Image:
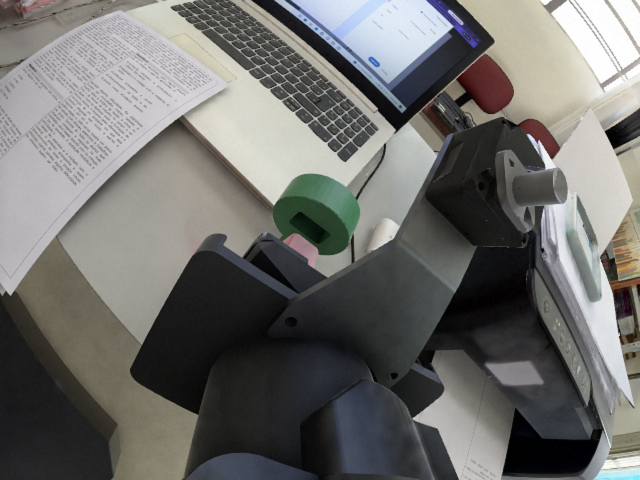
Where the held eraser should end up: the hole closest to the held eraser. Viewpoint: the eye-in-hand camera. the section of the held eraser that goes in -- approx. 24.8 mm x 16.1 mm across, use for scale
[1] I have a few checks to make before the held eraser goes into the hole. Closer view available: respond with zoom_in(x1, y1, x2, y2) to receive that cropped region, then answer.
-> zoom_in(260, 190, 360, 290)
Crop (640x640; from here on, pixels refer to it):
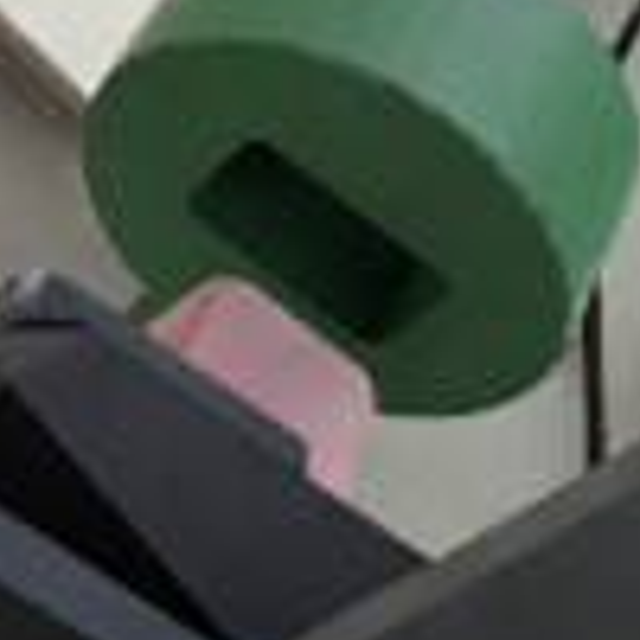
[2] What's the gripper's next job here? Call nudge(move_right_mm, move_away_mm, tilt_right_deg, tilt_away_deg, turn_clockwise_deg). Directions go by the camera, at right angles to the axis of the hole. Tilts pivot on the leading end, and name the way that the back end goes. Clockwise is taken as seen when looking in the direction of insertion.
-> nudge(-0.4, -0.5, -4, 3, -3)
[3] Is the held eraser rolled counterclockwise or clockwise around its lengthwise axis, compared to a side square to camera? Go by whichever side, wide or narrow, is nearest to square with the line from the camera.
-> Clockwise
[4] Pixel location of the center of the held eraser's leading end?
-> [266, 344]
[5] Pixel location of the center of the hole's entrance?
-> [316, 246]
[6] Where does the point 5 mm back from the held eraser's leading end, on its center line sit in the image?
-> [249, 380]
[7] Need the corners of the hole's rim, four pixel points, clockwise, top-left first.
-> [178, 206], [254, 133], [460, 289], [372, 350]
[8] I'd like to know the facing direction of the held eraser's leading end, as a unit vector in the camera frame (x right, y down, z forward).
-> [0.30, -0.74, 0.60]
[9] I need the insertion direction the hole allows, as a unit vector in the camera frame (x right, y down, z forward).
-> [0.38, -0.73, 0.57]
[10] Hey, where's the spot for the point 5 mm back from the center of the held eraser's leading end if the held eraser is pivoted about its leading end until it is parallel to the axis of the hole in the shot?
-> [246, 380]
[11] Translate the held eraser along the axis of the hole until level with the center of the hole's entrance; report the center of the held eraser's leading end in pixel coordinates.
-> [318, 250]
